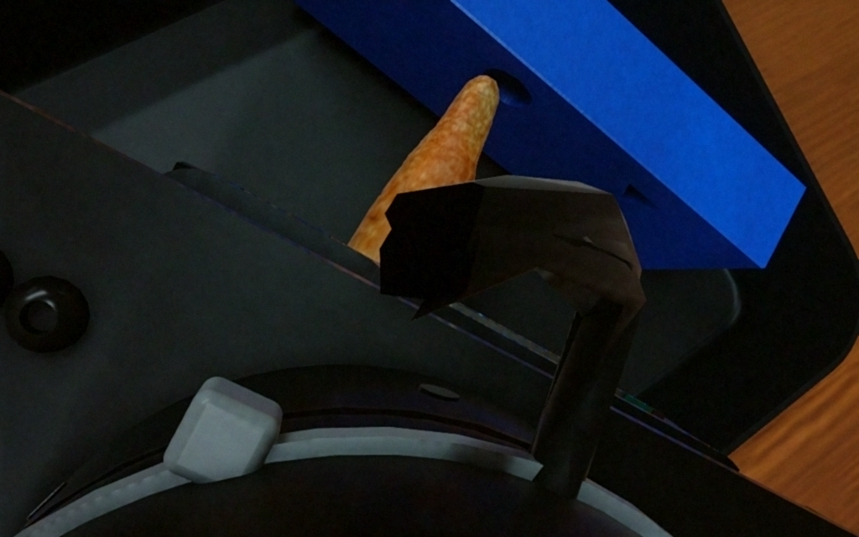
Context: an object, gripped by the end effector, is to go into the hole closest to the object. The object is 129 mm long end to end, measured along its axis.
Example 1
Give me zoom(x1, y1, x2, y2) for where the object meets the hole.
zoom(340, 0, 590, 250)
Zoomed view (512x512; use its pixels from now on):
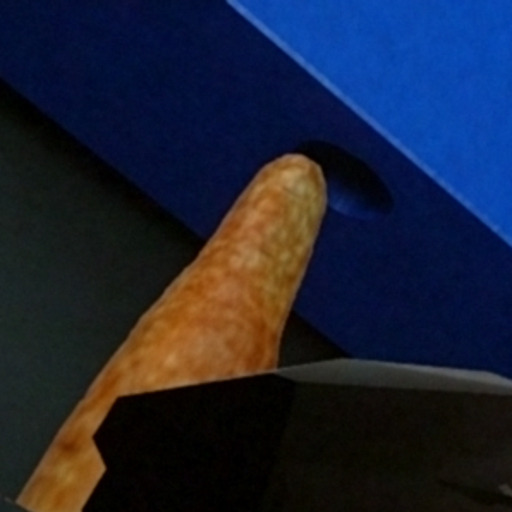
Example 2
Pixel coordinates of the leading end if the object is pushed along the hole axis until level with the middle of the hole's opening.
(323, 135)
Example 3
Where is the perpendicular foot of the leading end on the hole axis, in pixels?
(327, 203)
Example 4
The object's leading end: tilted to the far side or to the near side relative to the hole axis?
Near side
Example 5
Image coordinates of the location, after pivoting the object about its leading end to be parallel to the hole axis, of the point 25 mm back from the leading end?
(190, 338)
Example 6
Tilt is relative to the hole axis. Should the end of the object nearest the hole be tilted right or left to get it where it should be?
right
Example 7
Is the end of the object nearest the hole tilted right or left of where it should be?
left
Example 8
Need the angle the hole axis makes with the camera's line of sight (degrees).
63°
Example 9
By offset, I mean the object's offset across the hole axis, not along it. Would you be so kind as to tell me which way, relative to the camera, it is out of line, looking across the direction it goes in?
Toward the camera
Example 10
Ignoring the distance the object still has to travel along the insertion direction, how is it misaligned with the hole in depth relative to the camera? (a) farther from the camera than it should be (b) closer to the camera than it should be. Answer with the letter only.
b
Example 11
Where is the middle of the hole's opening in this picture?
(341, 181)
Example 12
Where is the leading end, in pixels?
(308, 157)
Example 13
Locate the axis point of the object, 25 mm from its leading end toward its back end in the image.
(206, 355)
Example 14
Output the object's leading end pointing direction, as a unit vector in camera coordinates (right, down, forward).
[0.46, -0.89, 0.09]
